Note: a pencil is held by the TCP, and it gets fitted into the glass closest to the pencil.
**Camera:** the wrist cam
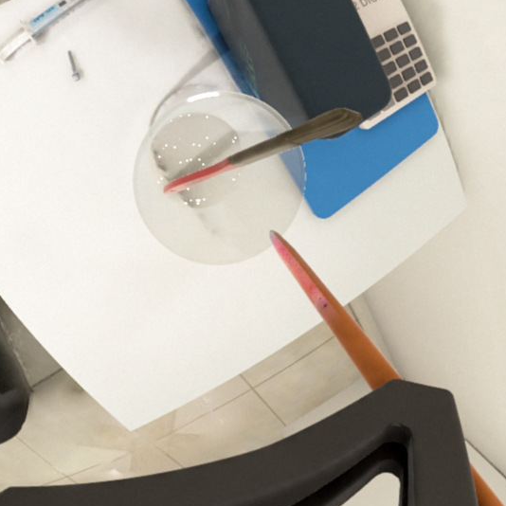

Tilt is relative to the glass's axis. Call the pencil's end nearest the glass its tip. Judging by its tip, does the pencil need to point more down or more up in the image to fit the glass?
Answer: down

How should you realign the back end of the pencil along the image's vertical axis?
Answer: Tilt it up

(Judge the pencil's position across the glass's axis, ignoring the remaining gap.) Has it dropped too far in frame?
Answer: Yes

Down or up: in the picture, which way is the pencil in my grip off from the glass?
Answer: down

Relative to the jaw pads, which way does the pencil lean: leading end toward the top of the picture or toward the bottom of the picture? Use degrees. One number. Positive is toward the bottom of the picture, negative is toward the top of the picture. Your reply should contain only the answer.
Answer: 0

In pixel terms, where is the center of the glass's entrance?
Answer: [223, 181]

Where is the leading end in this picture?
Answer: [271, 231]

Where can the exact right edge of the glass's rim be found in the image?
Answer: [302, 178]

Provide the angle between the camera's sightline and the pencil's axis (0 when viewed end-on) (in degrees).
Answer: 24°

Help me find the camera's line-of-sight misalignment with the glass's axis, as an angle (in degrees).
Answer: 14°

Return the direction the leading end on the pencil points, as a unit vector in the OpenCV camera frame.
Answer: [-0.17, -0.23, 0.96]

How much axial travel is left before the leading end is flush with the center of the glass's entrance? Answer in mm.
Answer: Hard to tell when looking along the axis: about 0 to 11 mm. A look from the side would settle it.

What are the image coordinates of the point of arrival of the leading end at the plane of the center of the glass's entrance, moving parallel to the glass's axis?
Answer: [271, 231]

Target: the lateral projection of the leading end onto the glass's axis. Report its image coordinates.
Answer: [223, 181]

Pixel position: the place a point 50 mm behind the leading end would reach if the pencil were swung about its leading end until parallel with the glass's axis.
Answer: [312, 267]
